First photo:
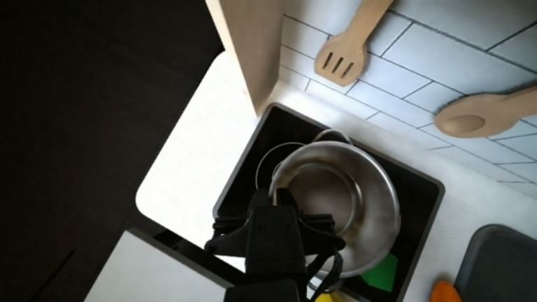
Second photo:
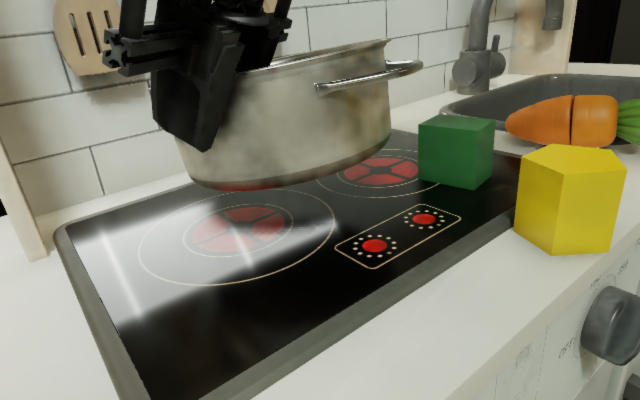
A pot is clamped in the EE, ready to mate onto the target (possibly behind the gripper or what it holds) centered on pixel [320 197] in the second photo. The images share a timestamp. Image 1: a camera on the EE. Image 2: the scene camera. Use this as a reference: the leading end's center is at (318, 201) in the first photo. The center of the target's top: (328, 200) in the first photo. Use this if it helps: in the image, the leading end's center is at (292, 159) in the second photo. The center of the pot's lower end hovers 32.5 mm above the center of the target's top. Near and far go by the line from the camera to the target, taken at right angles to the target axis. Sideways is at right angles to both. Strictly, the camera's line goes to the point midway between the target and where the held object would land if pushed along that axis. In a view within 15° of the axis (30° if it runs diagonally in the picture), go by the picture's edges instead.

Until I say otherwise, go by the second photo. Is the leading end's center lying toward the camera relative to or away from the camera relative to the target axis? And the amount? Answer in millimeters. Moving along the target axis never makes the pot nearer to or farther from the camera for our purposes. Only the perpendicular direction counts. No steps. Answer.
Toward, 17 mm
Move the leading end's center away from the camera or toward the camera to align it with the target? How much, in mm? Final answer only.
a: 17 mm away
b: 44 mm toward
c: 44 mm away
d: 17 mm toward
a
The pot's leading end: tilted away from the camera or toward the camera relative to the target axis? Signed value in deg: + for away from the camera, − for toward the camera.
-4
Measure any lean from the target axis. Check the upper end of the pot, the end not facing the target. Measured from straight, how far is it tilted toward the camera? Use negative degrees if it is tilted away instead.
-4°
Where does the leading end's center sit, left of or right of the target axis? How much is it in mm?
Left, 14 mm
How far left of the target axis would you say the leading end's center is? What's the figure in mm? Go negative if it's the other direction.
14
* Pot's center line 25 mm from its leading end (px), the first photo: (324, 202)
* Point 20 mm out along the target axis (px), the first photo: (332, 203)
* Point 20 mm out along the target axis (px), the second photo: (317, 167)
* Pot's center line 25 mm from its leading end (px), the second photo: (282, 115)
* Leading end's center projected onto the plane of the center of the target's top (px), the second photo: (299, 212)
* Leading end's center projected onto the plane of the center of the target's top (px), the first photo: (312, 197)
